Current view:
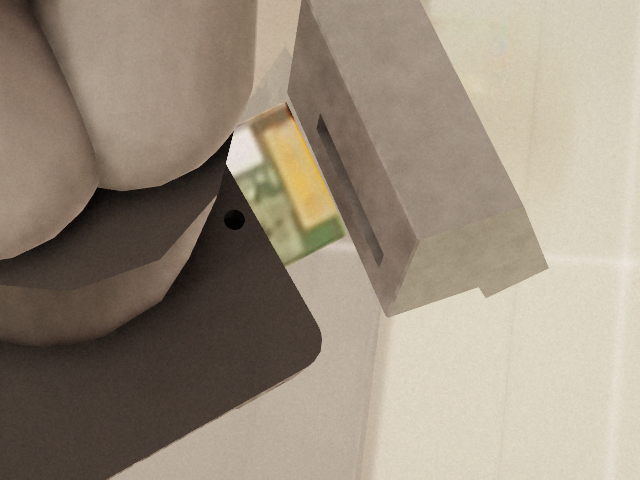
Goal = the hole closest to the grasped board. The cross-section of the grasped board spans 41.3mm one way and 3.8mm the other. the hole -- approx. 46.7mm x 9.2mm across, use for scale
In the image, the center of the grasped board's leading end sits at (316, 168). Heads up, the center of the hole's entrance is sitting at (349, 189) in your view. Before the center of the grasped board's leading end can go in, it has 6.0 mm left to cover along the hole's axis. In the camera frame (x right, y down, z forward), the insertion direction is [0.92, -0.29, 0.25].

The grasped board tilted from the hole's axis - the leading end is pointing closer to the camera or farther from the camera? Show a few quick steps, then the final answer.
If it were straight, the grasped board would be seen about 75° from end-on
It's seen about 71° from end-on
Its back end leans 75 - 71 = 4° closer to the camera, so its leading end points farther from the camera
=> Farther
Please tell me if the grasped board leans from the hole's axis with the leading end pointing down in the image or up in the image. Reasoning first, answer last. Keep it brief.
Leading end at (316, 168)
10 mm back along its center line: (286, 184)
If it were straight, that would be at (283, 178)
The difference has a component of 6.1 px down in the image
At about 3.61 px/mm, that's 6.1 / 3.61 = 1.7 mm
Its back end leans asin(1.7 / 10) = 10° that way, so its leading end points up in the image
=> Up
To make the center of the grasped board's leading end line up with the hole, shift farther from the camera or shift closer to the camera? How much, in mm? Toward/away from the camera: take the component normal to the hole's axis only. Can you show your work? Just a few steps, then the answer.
Leading end at (316, 168), hole at (349, 189)
Gap along the axis ≈ 6.0 mm
Pushed straight in, it lands at (336, 162)
Its miss has a component of 4.1 px farther from the camera
Scale that way ≈ 1.0 px/mm
Offset = 4.1 / 1.0 = 4.1 mm
=> 4.1 mm closer
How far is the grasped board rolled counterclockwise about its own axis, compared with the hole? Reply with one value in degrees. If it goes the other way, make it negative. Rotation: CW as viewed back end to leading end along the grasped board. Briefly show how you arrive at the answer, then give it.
Across its leading end, its midline runs from (286, 100) to (345, 234)
Matched to the hole, that would run from (278, 112) to (356, 226)
So it's rolled about 32° clockwise
=> -32
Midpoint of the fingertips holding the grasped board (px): (47, 308)
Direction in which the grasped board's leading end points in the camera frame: [0.85, -0.45, 0.29]
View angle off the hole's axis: 74°
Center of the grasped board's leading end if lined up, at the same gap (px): (329, 195)
